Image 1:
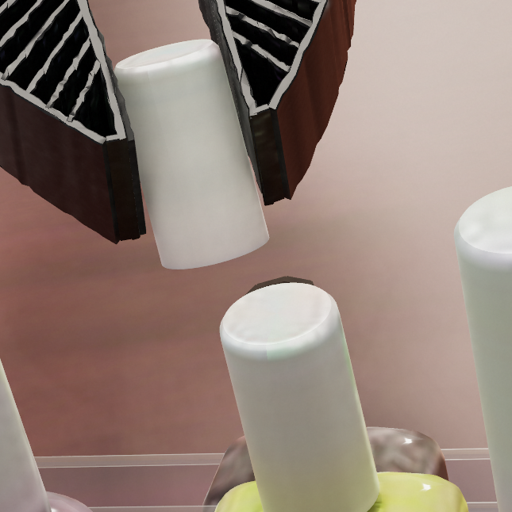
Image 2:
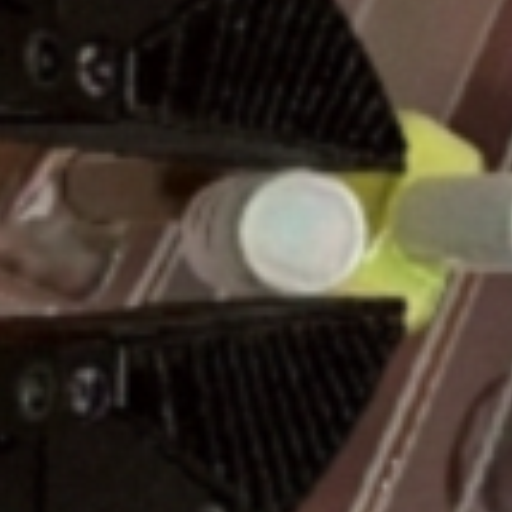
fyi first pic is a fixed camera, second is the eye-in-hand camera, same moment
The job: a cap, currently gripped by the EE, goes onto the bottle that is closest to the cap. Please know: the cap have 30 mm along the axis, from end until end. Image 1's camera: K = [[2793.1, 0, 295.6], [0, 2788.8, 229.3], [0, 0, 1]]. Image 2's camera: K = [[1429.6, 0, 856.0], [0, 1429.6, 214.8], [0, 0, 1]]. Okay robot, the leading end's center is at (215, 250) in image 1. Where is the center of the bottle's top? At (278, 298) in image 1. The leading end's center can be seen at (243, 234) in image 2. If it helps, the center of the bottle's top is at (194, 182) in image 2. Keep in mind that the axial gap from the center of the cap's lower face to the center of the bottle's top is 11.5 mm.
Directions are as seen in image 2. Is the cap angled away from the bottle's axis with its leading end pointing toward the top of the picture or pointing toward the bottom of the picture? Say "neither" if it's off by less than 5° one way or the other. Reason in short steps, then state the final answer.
Leading end at (243, 234)
30 mm back along its center line: (303, 233)
If it were straight, that would be at (371, 237)
The difference has a component of 5.1 px toward the top of the picture
At about 8.08 px/mm, that's 5.1 / 8.08 = 0.6 mm
Its back end leans asin(0.6 / 30) = 1° that way, so its leading end points toward the bottom of the picture
Answer: neither
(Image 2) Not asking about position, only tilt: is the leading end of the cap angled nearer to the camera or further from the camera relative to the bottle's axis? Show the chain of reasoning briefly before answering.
Leading end at (243, 234)
30 mm back along its center line: (303, 233)
If it were straight, that would be at (371, 237)
The difference has a component of 62.6 px nearer to the camera
At about 7.22 px/mm, that's 62.6 / 7.22 = 8.7 mm
Its back end leans asin(8.7 / 30) = 17° that way, so its leading end points further from the camera
Answer: Further
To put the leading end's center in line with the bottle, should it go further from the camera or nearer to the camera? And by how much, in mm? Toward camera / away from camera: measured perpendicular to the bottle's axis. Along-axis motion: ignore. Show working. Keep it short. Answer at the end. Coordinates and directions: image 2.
Image 2: leading end at (243, 234), bottle at (194, 182)
Image 1: leading end at (215, 250), bottle at (278, 298)
Let g be the gap along the axis, d the offset away from image 2's camera, and s the offset downward in image 2
s ≈ 7.4 mm
In image 2 it looks 5.9 mm out along the axis: 0.47 g + 0.88 d - 0.03 s = 5.9
In image 1 it looks 8.9 mm out along the axis: 0.85 g - 0.52 d - 0.07 s = 8.9
Solving: g = 11.6 mm, d = 0.8 mm
Answer: Nearer, 0.8 mm
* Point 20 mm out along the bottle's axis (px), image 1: (250, 184)
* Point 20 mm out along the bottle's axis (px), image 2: (271, 180)
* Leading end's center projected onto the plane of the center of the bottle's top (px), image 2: (200, 234)
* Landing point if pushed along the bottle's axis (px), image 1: (231, 315)
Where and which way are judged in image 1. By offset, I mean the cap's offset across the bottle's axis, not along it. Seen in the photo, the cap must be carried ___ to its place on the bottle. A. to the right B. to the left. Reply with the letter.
A
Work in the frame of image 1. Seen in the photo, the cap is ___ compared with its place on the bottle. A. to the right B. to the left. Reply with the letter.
B
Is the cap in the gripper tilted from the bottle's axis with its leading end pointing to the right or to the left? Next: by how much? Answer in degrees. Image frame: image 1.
Right, 1°
